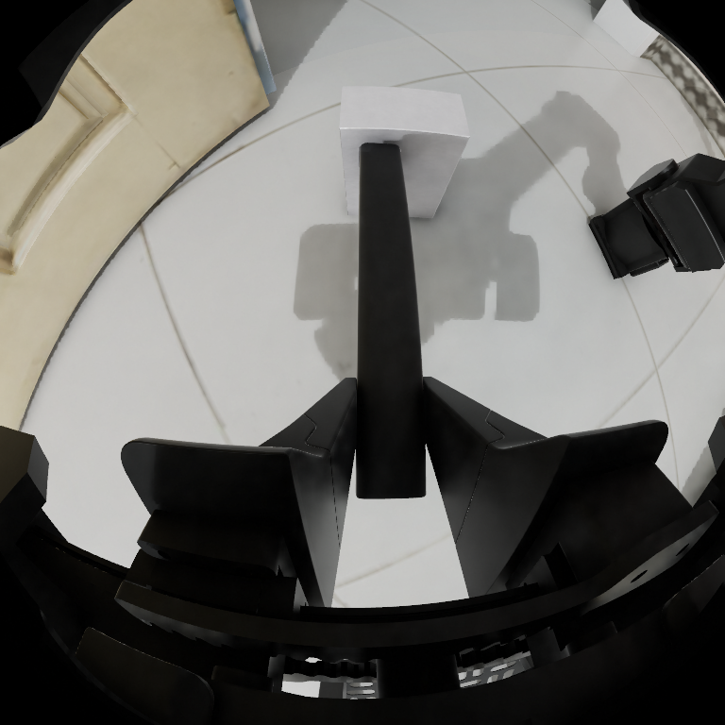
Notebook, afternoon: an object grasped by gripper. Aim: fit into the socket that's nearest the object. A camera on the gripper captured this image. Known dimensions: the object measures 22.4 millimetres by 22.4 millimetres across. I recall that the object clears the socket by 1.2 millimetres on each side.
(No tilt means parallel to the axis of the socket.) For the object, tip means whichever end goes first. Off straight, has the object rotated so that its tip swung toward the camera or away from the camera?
Away from the camera
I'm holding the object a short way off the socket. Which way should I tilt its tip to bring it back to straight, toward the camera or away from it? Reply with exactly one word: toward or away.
toward
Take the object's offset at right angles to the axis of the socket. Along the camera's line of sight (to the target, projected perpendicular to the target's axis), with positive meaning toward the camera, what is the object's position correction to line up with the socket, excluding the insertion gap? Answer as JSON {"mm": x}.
{"mm": -5.6}
